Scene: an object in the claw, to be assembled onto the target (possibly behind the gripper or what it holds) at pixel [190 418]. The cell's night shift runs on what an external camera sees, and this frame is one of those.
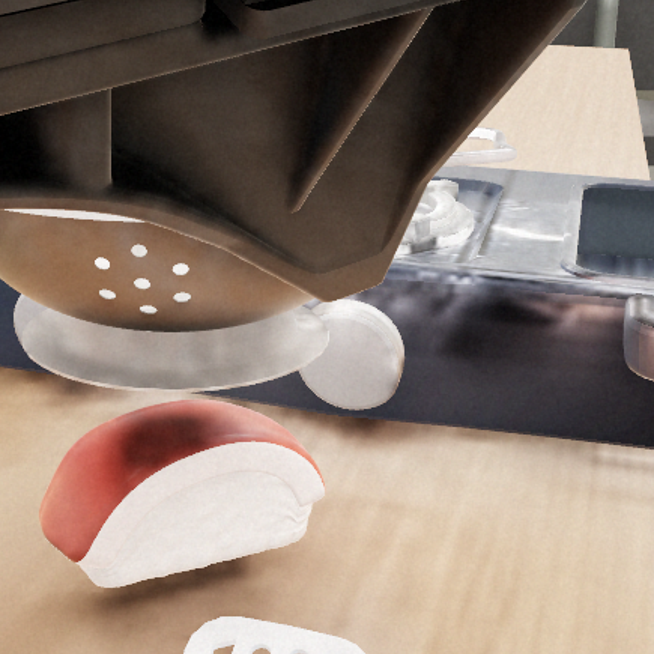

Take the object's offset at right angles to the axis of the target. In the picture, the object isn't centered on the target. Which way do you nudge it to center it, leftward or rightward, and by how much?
Rightward, 2.6 mm

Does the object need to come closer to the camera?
No.

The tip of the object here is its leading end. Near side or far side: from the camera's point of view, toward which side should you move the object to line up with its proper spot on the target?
Far side

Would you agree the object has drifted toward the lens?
Yes
